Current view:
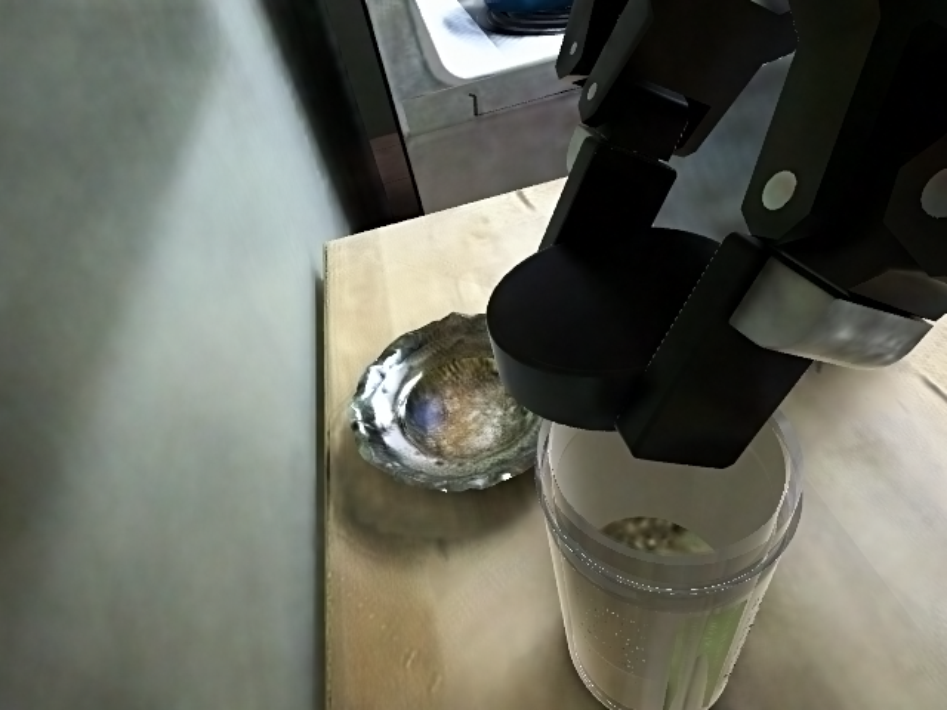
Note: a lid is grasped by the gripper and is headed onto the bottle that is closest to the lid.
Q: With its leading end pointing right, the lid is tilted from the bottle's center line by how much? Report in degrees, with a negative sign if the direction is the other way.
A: 5
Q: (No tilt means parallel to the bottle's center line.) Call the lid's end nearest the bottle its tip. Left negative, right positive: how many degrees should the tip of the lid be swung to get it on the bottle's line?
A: -5°
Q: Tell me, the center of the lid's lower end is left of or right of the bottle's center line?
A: Left
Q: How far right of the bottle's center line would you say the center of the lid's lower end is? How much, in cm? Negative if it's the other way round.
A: -0.9
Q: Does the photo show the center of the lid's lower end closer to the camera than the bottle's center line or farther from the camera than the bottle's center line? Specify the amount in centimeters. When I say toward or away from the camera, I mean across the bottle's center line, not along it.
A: Farther, 2.1 cm
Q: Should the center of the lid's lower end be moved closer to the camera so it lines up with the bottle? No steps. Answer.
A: Yes
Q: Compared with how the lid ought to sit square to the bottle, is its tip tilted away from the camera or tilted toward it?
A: Toward it
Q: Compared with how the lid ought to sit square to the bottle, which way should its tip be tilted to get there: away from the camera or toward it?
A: Away from the camera
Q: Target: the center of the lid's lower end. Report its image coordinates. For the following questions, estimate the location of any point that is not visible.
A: (617, 340)
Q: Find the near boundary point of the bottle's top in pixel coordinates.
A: (662, 565)
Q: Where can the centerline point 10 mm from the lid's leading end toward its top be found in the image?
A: (613, 300)
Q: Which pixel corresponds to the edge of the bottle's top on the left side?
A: (537, 435)
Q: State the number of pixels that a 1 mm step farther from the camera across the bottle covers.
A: 4.5
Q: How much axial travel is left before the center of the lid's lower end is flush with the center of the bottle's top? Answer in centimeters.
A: 0.5 cm
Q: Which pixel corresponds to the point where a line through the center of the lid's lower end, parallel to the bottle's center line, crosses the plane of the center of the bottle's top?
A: (617, 358)
